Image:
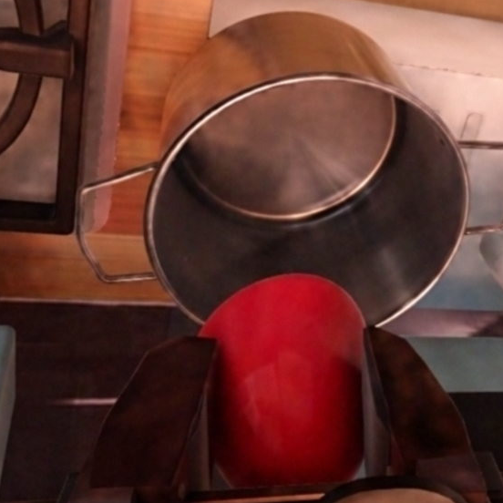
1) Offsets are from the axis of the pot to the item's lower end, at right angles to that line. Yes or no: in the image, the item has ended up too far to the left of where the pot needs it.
Yes
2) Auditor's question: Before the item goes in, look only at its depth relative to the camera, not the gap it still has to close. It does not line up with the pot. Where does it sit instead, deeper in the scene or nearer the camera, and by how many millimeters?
Deeper in the scene, 5 mm
